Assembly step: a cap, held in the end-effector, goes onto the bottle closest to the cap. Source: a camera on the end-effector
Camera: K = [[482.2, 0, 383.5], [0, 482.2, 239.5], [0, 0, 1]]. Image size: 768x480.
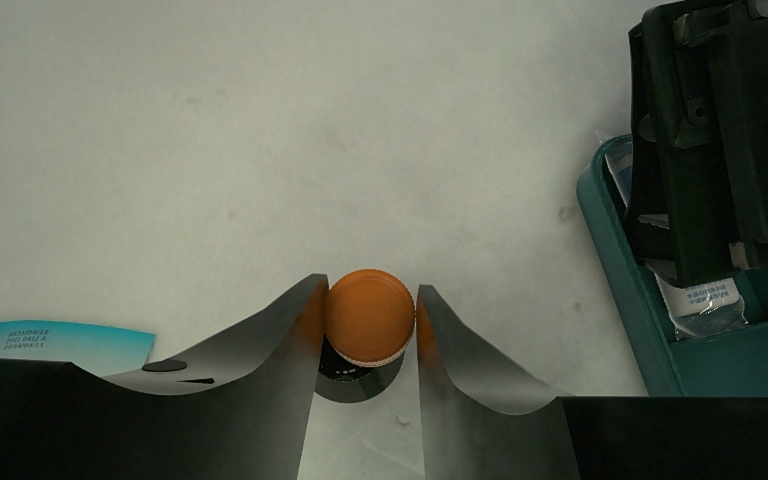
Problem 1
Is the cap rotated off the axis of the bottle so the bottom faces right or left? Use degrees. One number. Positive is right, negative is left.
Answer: 0

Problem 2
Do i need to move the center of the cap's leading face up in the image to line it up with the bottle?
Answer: no

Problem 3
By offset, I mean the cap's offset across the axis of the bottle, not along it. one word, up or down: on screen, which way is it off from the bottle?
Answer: up

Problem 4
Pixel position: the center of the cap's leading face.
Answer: [370, 321]

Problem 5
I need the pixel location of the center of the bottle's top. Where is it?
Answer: [341, 334]

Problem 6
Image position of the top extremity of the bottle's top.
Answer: [342, 298]

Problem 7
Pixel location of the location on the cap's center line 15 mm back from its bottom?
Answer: [368, 314]

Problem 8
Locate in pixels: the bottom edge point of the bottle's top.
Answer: [340, 372]

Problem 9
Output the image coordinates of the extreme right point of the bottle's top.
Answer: [377, 334]

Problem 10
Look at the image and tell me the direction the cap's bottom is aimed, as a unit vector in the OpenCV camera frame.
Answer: [0.01, 0.30, 0.95]

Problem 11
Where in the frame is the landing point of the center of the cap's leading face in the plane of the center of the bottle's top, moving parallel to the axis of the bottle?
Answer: [370, 322]

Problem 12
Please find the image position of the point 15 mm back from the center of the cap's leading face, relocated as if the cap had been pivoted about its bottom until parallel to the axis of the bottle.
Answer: [368, 314]
